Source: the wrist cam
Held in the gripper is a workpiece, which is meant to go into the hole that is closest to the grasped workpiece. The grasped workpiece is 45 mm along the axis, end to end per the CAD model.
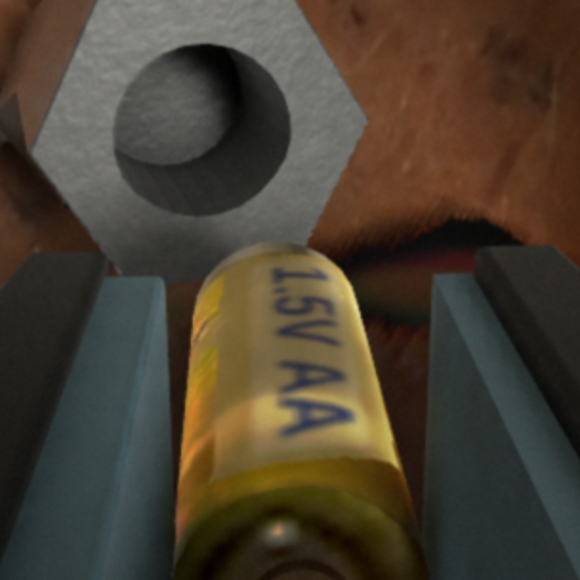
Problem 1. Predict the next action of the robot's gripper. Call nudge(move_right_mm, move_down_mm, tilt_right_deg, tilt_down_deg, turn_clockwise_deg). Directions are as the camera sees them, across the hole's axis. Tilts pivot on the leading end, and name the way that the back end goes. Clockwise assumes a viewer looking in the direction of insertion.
nudge(-1.4, -10.6, 11, -1, 0)

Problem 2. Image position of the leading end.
[275, 317]

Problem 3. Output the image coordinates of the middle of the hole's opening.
[203, 136]

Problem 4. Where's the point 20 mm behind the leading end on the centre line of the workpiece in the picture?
[284, 413]

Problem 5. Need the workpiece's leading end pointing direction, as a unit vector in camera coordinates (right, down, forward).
[-0.02, -0.39, 0.92]

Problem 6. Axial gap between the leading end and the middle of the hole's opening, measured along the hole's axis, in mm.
Unclear when looking along the axis: about 19 to 33 mm. A side view would help.

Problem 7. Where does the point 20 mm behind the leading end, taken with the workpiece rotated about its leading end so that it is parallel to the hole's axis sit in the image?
[336, 405]

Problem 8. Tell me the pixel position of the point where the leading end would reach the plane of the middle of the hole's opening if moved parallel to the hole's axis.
[218, 235]
